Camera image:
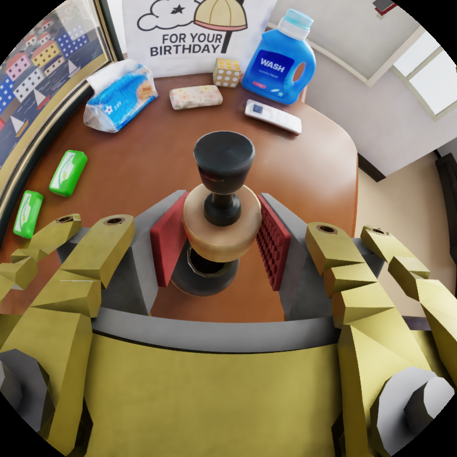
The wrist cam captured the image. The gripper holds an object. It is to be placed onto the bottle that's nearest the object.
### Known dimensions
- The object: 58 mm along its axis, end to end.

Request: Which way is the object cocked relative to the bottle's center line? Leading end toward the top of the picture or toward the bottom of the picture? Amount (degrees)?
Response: down, 14 degrees

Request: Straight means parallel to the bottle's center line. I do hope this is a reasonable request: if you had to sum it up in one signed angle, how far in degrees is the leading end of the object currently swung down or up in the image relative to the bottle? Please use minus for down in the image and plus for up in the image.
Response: -14°

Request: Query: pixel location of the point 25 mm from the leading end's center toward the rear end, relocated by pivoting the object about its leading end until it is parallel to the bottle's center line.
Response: (232,218)

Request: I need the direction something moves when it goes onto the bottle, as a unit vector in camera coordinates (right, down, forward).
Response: [-0.22, 0.21, 0.95]

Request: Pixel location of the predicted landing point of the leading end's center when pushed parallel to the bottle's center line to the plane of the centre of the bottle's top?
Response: (215,237)

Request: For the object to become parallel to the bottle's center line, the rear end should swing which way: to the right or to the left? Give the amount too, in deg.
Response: right, 10 degrees

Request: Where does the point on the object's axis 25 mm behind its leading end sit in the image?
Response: (222,205)

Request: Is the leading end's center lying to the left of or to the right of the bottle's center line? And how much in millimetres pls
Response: right, 2.4 mm

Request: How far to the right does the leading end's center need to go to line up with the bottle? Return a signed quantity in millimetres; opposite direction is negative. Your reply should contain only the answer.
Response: -2.4

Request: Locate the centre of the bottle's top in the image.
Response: (211,253)

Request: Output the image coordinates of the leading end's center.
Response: (221,230)

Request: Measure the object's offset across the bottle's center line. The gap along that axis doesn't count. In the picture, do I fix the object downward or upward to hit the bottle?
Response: Fix it downward in the picture.

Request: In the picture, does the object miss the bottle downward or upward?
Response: It misses upward in the picture.
